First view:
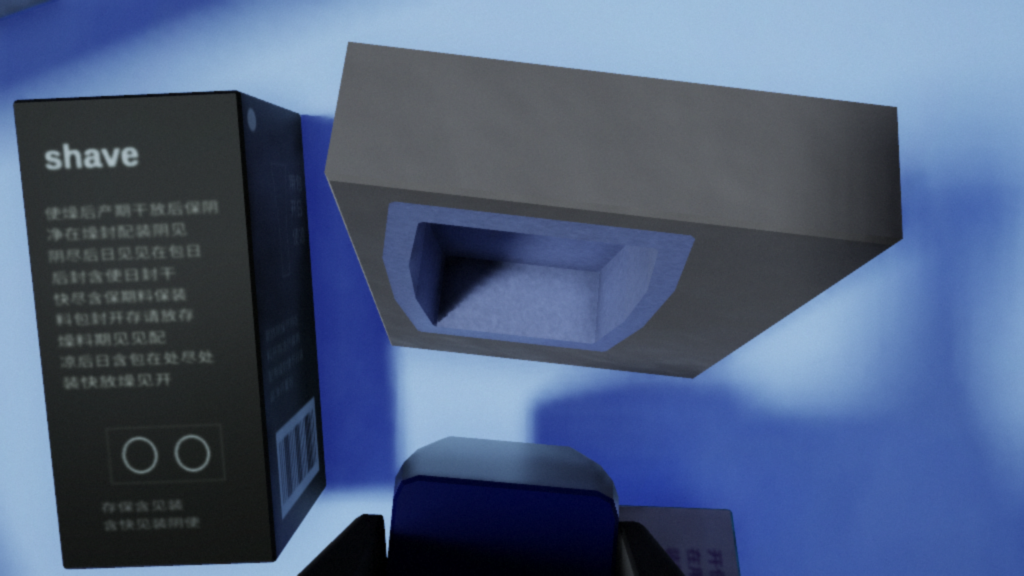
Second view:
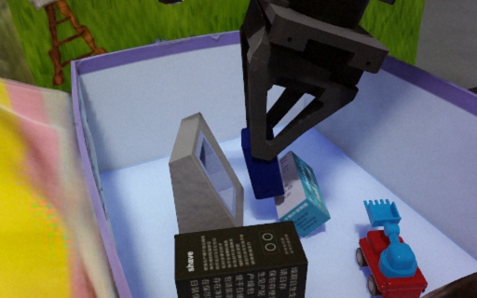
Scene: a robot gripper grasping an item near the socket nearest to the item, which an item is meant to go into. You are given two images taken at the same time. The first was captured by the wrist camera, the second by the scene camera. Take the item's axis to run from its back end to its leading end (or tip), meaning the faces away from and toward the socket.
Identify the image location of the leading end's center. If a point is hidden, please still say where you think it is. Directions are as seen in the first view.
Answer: (509, 457)
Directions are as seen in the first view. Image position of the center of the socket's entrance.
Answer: (523, 295)
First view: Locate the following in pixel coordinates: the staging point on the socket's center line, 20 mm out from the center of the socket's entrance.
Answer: (511, 423)
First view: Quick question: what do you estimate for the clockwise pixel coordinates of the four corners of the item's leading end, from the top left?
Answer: (383, 472), (427, 433), (592, 448), (633, 494)
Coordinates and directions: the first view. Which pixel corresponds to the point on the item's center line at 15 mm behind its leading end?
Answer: (500, 560)
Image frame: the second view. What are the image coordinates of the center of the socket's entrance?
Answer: (217, 174)
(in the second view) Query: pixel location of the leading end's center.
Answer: (248, 164)
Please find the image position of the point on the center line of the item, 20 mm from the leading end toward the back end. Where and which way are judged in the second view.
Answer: (273, 159)
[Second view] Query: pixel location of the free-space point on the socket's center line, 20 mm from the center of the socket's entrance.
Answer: (241, 165)
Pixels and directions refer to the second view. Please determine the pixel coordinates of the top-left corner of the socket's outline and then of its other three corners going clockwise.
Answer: (203, 135), (233, 186), (231, 213), (199, 159)
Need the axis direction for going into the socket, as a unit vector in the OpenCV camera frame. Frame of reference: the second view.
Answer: [-0.91, 0.35, 0.23]
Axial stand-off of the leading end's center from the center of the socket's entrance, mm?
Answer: 24.8 mm
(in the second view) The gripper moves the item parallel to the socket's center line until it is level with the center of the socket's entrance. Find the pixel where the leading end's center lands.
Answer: (218, 175)
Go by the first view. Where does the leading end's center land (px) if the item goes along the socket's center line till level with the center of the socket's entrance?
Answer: (524, 298)
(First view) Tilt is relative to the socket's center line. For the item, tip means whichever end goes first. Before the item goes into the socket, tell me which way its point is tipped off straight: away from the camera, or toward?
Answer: Toward
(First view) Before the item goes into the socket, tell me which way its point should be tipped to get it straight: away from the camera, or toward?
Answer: Away
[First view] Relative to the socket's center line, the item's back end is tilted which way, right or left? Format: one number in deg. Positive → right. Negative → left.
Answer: 1
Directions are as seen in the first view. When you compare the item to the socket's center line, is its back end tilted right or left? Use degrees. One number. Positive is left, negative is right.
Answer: -1
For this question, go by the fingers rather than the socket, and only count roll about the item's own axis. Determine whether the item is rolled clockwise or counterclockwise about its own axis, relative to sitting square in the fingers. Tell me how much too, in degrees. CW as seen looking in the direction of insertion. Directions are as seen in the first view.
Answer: clockwise, 1 degree
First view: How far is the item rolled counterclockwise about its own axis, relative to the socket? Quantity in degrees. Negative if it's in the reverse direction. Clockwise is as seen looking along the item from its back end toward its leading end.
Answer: 2
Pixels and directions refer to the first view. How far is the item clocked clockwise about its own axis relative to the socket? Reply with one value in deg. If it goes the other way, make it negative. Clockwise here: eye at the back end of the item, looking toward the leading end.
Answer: -2
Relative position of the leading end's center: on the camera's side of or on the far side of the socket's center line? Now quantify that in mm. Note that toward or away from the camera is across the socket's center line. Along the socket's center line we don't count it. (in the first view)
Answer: far side, 2.0 mm
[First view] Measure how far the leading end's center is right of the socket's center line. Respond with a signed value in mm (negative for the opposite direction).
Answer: 0.2
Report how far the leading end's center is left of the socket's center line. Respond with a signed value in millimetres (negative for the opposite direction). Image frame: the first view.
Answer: -0.2
